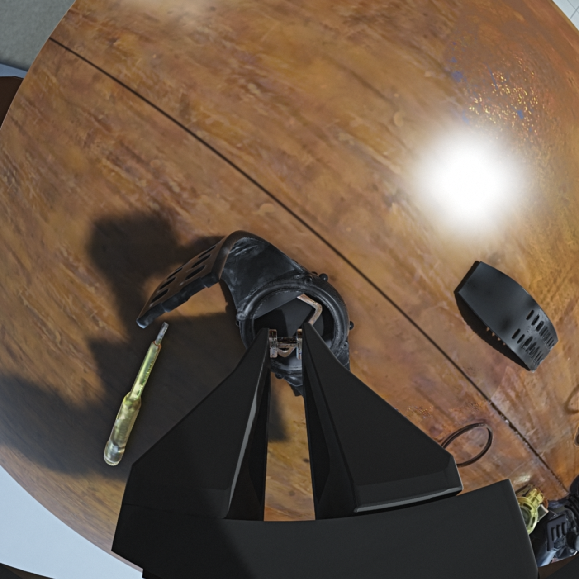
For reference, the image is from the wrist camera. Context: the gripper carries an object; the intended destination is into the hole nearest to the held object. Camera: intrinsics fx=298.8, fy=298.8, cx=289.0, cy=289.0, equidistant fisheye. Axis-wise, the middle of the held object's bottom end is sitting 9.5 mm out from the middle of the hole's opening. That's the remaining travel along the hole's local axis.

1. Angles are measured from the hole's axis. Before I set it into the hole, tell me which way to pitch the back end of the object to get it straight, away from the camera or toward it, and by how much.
Toward the camera by 18.5°

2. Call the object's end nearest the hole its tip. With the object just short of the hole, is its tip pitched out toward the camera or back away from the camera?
Out toward the camera

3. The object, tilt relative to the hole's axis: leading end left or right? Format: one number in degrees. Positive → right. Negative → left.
-8.8

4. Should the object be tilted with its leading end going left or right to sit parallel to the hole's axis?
Right

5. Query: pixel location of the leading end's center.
(286, 341)

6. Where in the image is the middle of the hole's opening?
(292, 332)

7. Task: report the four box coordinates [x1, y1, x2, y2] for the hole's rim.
[250, 290, 335, 368]

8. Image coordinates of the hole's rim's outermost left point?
(250, 323)

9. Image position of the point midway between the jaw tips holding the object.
(285, 337)

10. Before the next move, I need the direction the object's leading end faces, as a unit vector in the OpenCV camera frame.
[-0.01, -0.59, 0.81]

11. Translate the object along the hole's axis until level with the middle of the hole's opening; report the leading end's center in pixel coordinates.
(288, 331)

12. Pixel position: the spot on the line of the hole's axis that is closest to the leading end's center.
(290, 342)
